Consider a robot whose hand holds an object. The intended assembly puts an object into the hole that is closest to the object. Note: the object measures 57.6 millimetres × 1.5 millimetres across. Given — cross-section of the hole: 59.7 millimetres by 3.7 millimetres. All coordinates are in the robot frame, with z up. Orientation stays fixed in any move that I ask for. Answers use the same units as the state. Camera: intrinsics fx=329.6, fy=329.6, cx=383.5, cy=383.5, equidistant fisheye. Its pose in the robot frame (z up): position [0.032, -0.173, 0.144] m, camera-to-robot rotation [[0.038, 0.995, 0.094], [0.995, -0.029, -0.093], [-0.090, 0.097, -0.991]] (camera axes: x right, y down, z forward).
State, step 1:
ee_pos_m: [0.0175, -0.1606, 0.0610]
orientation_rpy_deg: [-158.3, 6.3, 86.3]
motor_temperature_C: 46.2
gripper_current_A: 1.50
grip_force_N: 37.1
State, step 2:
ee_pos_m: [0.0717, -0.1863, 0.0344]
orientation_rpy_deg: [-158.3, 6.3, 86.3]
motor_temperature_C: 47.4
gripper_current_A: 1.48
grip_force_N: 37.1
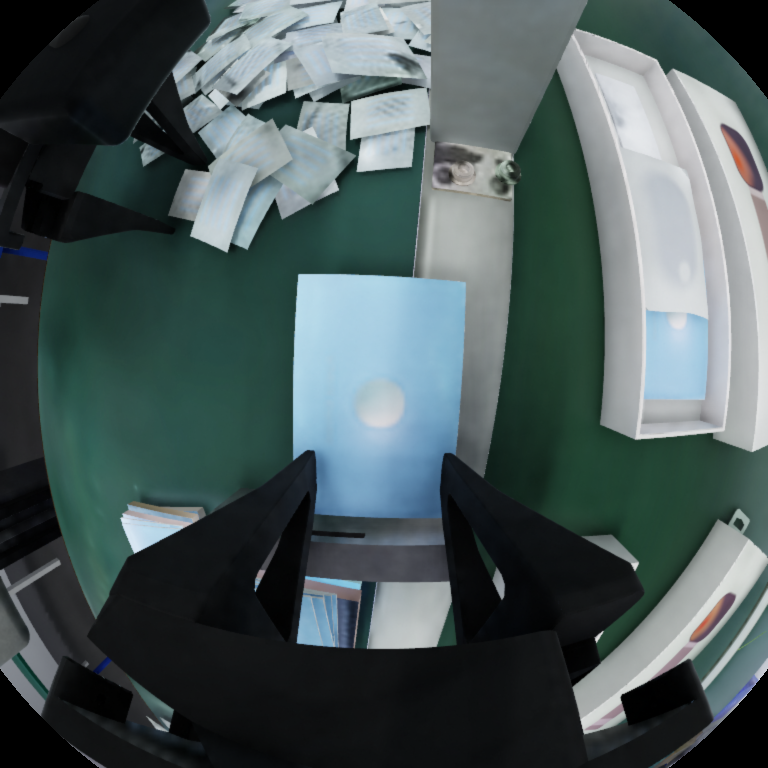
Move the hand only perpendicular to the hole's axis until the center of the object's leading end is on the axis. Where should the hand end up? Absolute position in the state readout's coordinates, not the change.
[0.0717, -0.2187, 0.0372]
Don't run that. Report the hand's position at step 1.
[0.0175, -0.1606, 0.0610]
